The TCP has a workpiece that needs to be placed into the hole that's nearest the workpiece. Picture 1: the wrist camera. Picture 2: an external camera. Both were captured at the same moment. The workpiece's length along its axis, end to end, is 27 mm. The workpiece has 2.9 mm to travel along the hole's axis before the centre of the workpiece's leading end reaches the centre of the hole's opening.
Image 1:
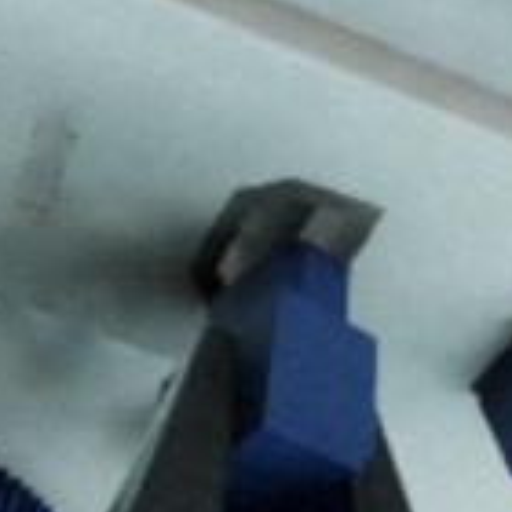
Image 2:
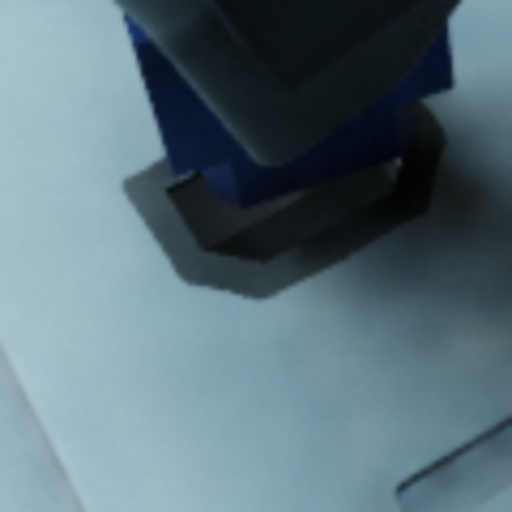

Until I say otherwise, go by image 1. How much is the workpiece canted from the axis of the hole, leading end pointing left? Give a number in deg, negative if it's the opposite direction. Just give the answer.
0
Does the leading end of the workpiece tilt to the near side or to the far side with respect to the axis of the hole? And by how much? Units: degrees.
Far side, 1 degree
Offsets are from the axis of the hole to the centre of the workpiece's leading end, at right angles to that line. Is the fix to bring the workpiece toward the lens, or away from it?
Toward the lens, 2 mm.
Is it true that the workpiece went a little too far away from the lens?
Yes
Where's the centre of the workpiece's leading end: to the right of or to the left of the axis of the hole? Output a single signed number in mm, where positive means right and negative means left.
0
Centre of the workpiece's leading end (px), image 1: (273, 288)
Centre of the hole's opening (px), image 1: (275, 256)
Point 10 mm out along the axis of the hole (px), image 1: (266, 325)
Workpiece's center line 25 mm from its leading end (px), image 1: (250, 481)
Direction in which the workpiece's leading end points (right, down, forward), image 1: [0.09, -0.50, 0.86]
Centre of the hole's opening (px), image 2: (297, 180)
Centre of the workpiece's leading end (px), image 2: (307, 141)
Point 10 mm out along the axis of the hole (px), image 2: (283, 110)
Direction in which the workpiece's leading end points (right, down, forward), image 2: [0.11, 0.62, 0.78]
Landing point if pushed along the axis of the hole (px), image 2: (310, 161)
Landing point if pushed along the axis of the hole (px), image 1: (276, 269)
